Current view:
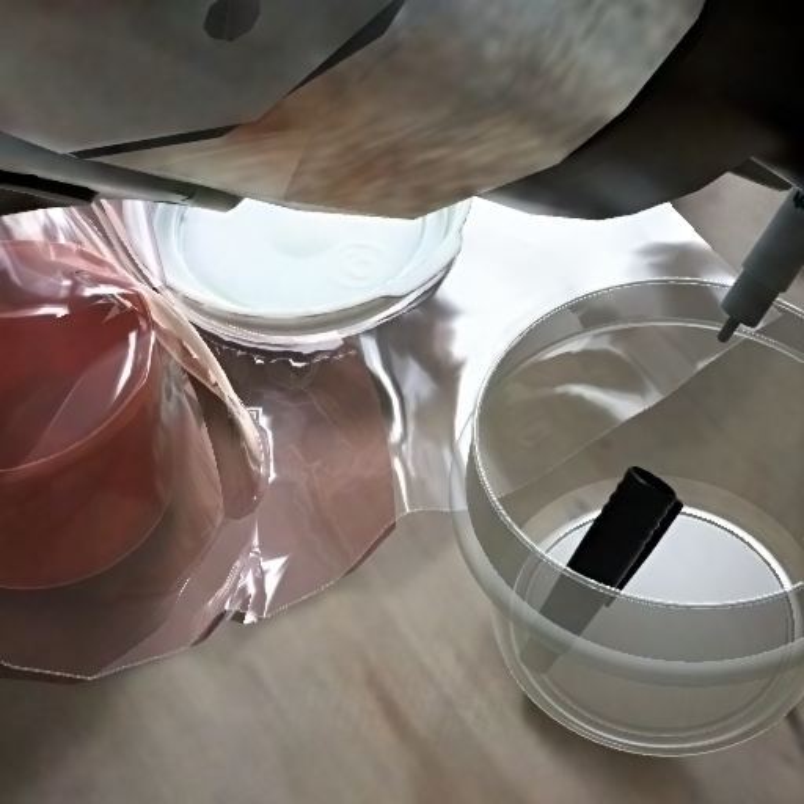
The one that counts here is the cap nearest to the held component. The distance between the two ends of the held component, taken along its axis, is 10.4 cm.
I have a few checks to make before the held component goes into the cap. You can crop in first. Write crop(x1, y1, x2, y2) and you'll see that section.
crop(414, 180, 804, 570)
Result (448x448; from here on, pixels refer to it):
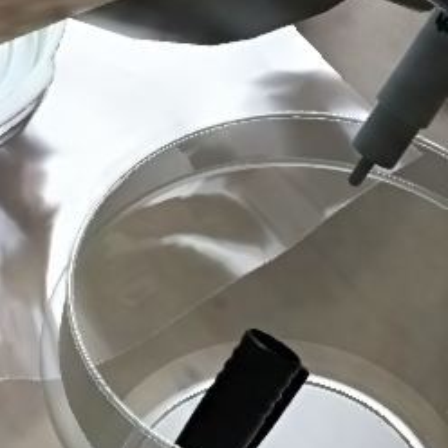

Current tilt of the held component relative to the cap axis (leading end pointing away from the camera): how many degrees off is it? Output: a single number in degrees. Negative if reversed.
10

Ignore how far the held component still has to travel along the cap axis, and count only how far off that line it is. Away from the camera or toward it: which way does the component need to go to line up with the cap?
away

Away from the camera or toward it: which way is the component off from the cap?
toward

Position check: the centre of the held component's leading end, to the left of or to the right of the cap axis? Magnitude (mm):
4.7 mm left

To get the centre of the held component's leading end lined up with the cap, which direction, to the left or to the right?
right

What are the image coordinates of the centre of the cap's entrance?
[275, 345]

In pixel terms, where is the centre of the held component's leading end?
[351, 185]

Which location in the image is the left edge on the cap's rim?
[251, 330]

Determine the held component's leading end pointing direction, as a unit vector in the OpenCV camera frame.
[-0.47, 0.78, 0.41]

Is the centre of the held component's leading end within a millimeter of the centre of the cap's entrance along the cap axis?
no

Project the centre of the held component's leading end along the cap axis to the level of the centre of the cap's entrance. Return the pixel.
[251, 336]
